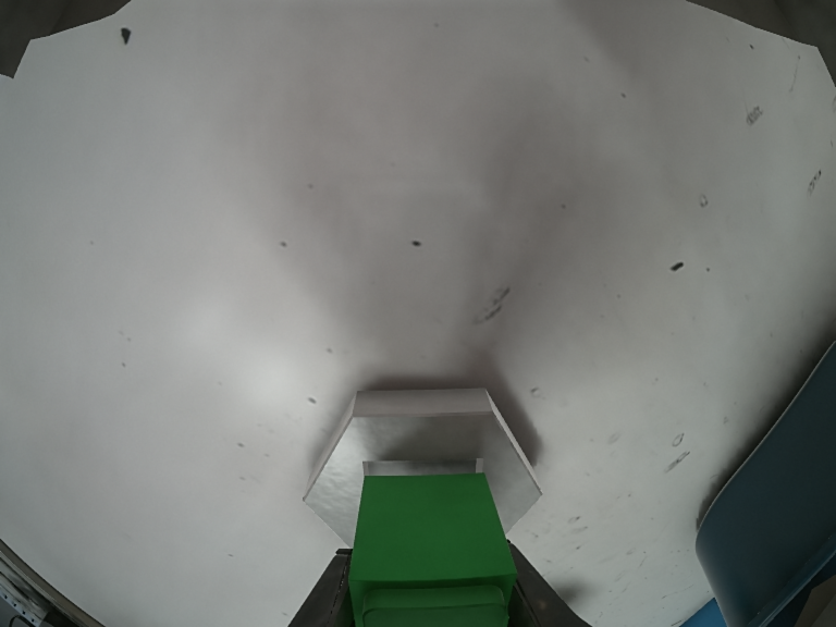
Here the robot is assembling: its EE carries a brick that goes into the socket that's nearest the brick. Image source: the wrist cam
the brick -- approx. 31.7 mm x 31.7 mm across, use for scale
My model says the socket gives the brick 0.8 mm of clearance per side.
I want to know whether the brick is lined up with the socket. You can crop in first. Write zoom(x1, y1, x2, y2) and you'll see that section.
zoom(280, 347, 560, 627)
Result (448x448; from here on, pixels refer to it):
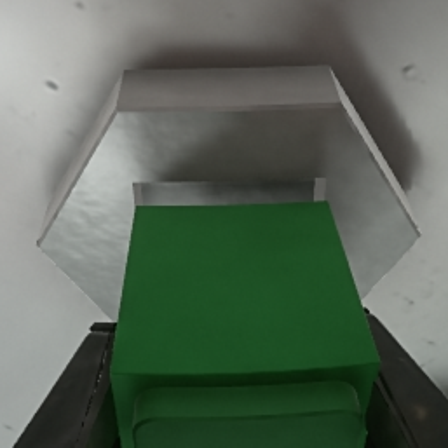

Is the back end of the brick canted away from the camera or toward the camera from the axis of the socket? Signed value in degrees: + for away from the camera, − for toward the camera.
-7

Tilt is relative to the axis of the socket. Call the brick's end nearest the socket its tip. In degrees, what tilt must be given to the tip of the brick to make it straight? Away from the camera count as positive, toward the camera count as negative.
-7°

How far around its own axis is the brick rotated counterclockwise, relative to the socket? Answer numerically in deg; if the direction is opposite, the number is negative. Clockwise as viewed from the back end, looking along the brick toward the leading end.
0

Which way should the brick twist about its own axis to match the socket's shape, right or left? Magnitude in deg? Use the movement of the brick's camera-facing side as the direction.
0°

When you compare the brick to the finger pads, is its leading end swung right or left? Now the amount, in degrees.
0°

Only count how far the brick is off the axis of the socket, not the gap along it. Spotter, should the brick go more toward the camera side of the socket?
No

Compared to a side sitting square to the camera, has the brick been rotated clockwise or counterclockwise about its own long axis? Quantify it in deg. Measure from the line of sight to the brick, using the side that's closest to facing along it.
Clockwise, 3°

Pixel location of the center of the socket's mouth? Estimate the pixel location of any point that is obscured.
[230, 250]

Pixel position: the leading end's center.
[232, 278]

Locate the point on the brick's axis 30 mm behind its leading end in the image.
[241, 406]

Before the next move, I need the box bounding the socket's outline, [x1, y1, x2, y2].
[132, 177, 326, 308]

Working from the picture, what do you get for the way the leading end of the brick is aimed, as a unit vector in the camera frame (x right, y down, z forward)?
[-0.03, -0.18, 0.98]

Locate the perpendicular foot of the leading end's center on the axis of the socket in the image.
[231, 281]

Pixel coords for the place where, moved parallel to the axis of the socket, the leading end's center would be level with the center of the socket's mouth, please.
[230, 247]
